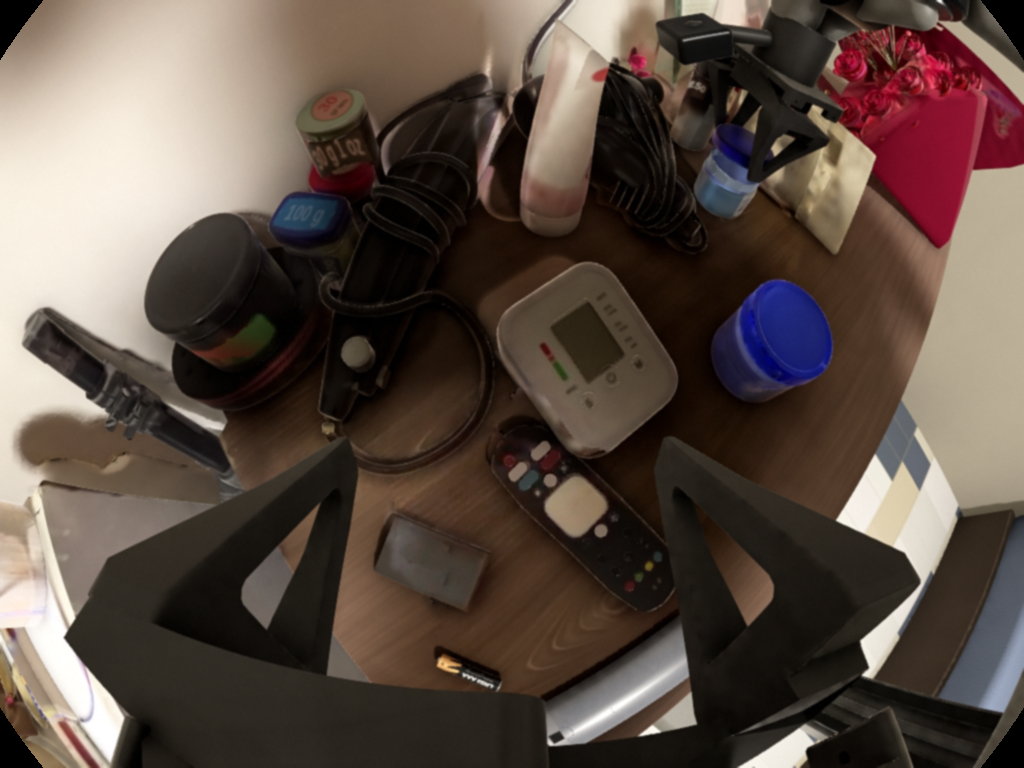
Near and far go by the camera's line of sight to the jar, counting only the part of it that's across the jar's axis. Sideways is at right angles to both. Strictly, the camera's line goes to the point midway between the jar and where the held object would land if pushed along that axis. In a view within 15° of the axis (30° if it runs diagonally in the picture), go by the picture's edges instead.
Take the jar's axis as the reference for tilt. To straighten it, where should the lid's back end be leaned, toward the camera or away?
It should be leaned toward the camera.

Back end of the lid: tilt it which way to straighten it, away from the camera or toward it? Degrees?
Toward the camera, 5.3°

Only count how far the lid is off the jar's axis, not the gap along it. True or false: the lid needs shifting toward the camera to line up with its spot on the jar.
False

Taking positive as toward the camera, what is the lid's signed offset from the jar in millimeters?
+2.9 mm

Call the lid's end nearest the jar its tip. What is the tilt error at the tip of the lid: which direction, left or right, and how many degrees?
Right, 4.1°

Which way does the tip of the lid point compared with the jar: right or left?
Right

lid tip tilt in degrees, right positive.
4.1

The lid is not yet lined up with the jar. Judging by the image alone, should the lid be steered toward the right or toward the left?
Toward the right

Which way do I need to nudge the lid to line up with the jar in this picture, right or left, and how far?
Right, 2.1 mm

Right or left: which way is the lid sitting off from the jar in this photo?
left
